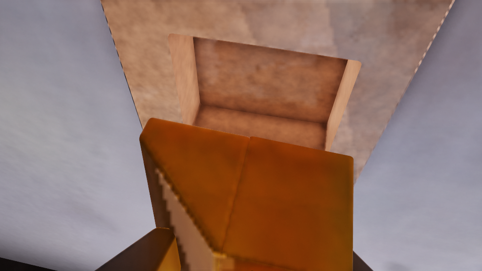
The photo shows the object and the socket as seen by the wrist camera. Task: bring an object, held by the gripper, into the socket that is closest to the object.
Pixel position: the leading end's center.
(241, 193)

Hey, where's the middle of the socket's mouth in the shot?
(257, 110)

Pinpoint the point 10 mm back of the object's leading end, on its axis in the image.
(229, 242)

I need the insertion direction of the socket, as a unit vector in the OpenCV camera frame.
[0.19, -0.79, 0.58]

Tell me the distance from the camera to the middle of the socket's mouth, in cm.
8.2 cm

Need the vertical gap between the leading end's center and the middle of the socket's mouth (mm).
21

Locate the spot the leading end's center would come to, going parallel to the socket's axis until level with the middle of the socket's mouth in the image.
(260, 105)

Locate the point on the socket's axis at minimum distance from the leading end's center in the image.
(237, 196)

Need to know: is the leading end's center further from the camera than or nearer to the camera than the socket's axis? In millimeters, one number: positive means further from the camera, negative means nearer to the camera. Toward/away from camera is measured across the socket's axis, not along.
-2

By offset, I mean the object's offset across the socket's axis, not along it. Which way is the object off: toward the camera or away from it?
Toward the camera, 2 mm.

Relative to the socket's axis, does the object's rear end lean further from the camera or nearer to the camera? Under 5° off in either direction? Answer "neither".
Nearer

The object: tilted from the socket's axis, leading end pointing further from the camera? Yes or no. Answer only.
Yes

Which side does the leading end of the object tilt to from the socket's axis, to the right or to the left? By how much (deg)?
1° right

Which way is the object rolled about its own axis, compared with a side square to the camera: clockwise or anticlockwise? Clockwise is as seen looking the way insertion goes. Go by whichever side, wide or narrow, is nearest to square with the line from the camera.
Anticlockwise

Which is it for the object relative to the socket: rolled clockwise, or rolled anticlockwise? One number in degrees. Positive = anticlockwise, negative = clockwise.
-2

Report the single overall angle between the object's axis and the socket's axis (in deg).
7

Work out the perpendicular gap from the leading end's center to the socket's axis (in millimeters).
2
